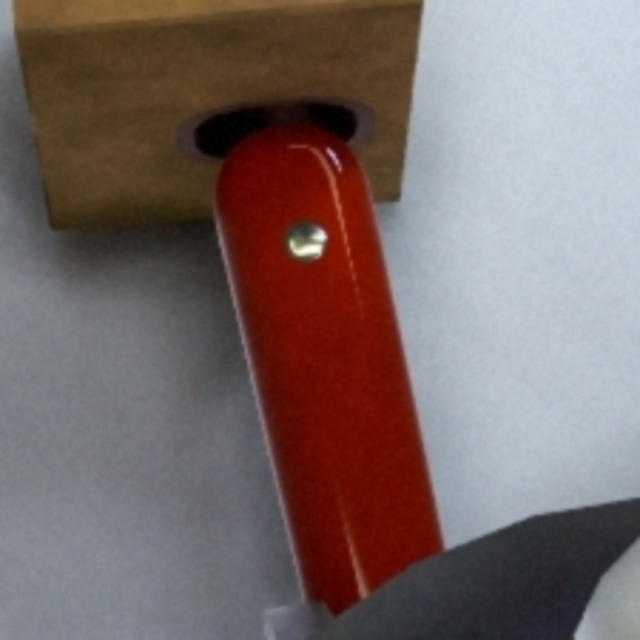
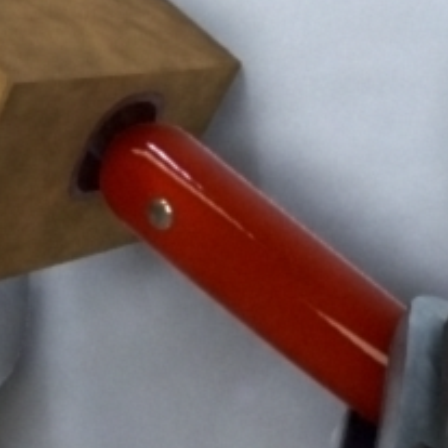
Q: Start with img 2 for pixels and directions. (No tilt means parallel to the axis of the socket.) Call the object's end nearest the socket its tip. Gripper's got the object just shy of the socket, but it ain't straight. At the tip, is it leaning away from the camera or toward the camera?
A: Away

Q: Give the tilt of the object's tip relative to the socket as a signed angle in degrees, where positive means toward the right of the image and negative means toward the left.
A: -4°
